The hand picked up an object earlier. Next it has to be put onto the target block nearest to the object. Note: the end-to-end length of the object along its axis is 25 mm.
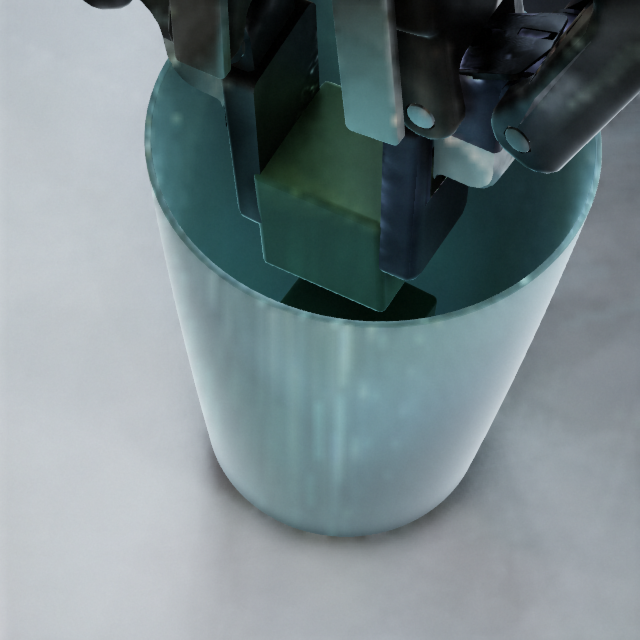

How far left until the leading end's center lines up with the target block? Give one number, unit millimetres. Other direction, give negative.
0

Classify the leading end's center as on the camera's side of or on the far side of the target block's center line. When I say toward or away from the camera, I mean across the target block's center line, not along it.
Far side

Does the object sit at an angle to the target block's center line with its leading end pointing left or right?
Right

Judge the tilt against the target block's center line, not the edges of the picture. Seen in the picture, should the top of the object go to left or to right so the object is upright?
right

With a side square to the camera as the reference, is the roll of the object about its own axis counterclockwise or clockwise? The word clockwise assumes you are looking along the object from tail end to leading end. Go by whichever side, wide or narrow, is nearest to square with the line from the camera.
Clockwise

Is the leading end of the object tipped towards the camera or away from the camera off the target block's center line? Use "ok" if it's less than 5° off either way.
ok

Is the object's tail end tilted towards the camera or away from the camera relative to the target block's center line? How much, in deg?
0.7° towards
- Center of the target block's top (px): [349, 312]
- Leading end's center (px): [356, 240]
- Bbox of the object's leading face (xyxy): [261, 169, 450, 316]
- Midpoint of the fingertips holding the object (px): [357, 207]
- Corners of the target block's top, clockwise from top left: [324, 239], [440, 295], [374, 389], [256, 329]
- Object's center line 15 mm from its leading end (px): [353, 188]
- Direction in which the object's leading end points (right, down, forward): [0.05, 0.59, 0.81]
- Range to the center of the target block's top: 38.5 cm
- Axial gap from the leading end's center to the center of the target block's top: 17 mm
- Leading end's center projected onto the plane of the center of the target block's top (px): [350, 297]
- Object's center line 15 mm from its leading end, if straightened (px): [361, 188]
